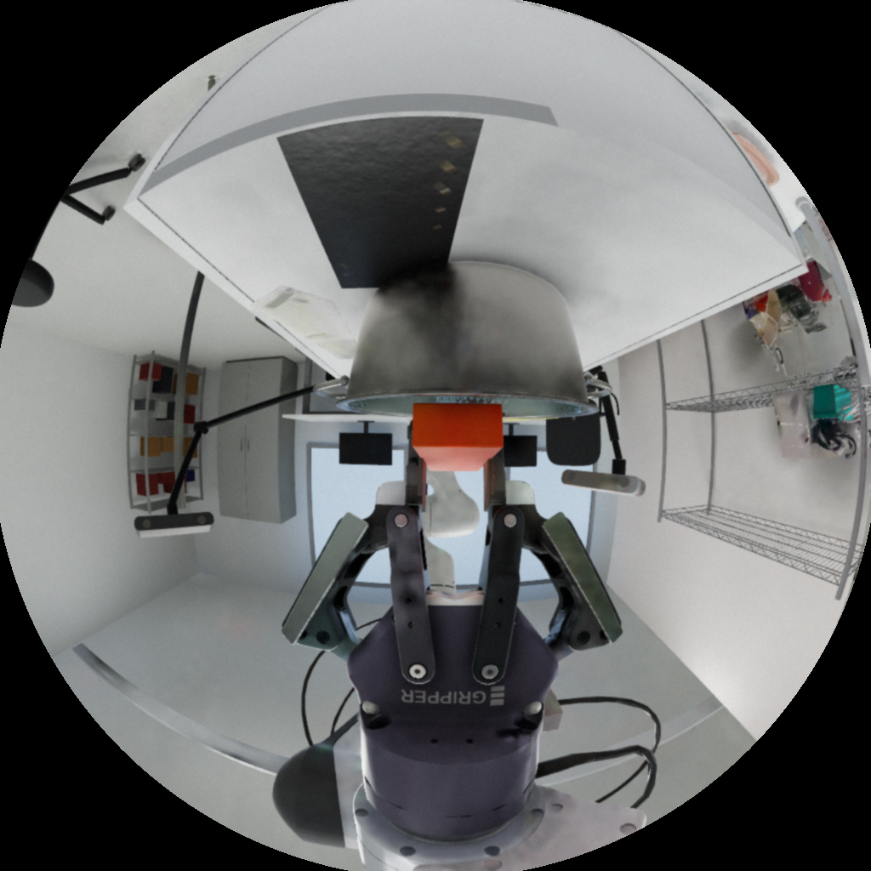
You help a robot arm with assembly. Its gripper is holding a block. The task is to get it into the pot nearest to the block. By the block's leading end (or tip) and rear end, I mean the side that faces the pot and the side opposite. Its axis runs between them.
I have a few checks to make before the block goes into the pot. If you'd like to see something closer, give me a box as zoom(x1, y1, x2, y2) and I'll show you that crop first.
zoom(150, 130, 670, 650)
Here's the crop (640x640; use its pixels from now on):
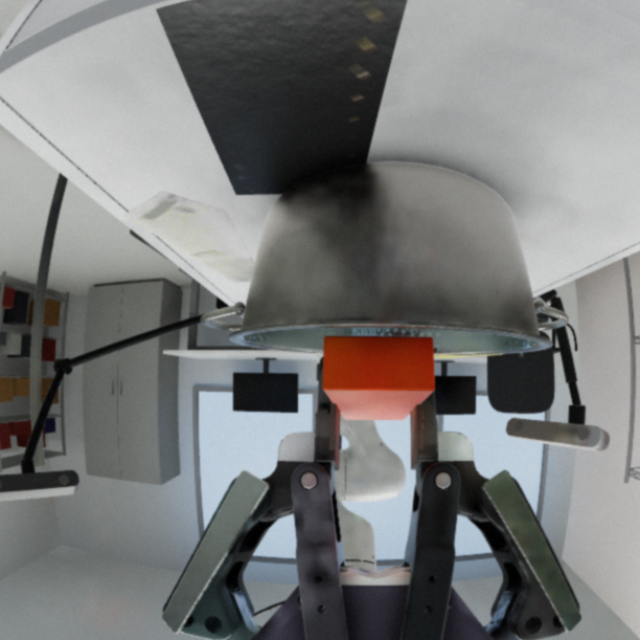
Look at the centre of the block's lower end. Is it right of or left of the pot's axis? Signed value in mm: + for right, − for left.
-5.5
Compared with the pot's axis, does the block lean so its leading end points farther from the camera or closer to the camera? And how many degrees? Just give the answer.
farther, 11°
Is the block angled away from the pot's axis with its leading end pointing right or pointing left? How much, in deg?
left, 1°
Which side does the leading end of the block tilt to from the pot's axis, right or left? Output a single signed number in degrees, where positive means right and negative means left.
-1
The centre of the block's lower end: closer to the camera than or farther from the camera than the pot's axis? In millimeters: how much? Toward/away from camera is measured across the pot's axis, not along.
Unclear from this view: somewhere between 9.0 mm closer and 9.0 mm farther. A closer look or another angle would help.
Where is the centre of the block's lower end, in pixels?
[375, 371]
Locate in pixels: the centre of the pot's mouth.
[390, 345]
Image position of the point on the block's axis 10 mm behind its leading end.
[375, 397]
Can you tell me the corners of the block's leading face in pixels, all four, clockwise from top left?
[323, 335], [433, 336], [403, 390], [344, 390]
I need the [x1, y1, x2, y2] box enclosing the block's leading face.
[323, 335, 433, 390]
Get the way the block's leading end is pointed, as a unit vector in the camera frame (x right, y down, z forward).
[0.02, -0.98, 0.20]
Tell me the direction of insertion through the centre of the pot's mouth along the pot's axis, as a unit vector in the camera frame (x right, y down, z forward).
[0.02, -1.00, 0.01]
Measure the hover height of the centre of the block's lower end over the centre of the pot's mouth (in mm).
10.5 mm
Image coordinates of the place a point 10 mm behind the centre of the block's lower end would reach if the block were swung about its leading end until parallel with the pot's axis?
[375, 397]
